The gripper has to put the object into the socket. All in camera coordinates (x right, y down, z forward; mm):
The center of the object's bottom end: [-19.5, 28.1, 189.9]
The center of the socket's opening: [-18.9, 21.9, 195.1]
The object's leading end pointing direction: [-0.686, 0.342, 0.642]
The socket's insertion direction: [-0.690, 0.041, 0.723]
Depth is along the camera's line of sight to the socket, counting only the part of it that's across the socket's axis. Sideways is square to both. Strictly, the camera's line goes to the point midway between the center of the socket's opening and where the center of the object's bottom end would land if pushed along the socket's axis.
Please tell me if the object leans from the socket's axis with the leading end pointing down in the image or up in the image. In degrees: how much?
down, 18 deg

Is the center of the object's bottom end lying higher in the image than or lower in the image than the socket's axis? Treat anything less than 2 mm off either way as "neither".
lower

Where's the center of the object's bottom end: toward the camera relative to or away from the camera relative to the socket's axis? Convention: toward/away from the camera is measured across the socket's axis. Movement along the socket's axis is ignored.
toward

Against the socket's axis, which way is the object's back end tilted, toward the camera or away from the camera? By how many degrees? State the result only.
0 deg
